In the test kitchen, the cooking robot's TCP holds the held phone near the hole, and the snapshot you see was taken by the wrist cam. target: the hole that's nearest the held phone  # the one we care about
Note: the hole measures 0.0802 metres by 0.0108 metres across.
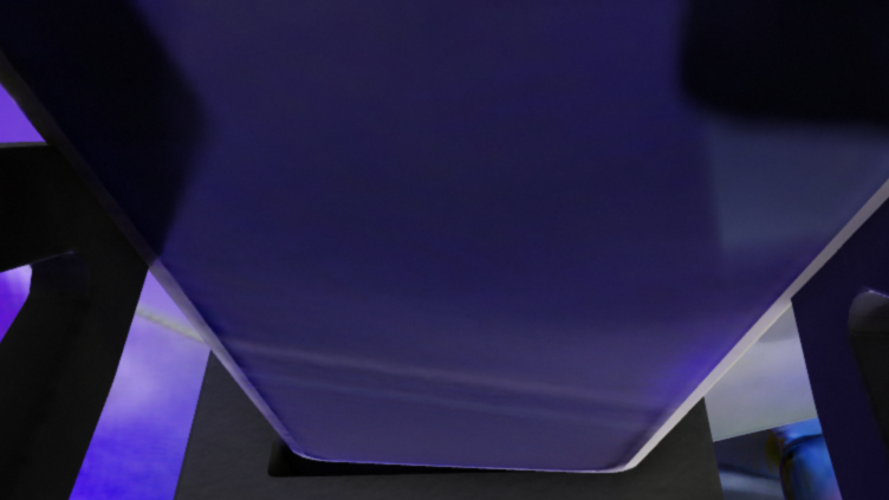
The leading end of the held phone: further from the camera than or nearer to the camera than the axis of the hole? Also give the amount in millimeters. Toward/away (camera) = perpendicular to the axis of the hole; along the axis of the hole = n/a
2.3 mm nearer
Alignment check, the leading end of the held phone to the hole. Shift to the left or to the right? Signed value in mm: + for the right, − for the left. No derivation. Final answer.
-8.0
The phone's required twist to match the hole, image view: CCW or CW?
CCW
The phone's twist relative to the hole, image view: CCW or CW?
CW
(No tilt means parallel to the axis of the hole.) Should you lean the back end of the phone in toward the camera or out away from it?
away
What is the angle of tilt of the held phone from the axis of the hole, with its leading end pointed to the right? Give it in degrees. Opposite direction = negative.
-2
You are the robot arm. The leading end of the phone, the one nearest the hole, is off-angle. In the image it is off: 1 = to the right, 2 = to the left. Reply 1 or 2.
2
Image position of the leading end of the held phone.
(465, 449)
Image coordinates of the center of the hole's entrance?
(432, 453)
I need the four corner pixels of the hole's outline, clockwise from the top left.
(273, 437), (595, 430), (598, 470), (266, 477)
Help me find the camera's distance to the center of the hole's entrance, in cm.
18.8 cm
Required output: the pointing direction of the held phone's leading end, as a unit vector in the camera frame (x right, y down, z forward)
[-0.05, 0.38, 0.92]
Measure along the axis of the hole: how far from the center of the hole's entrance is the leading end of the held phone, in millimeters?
3.5 mm
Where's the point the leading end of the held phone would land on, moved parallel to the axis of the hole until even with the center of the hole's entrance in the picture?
(466, 456)
